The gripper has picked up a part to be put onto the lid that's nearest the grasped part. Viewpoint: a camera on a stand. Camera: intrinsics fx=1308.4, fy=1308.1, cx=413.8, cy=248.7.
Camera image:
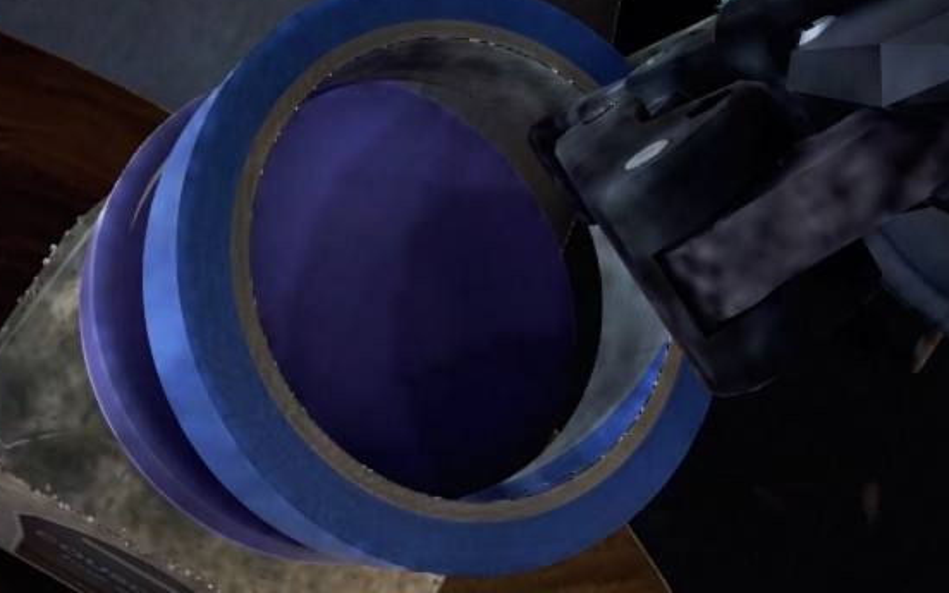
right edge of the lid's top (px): [579, 320]
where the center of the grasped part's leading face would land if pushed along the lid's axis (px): [394, 304]
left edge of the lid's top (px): [94, 265]
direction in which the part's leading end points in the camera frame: [-0.40, 0.18, 0.90]
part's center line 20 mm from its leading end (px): [466, 266]
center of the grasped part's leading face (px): [418, 286]

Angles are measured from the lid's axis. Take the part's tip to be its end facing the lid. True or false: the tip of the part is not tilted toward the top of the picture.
False
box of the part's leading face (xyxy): [142, 21, 651, 568]

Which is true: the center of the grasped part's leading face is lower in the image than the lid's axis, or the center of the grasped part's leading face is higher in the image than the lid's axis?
lower

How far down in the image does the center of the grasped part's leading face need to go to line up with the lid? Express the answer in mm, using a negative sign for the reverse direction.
-1
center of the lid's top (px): [352, 294]
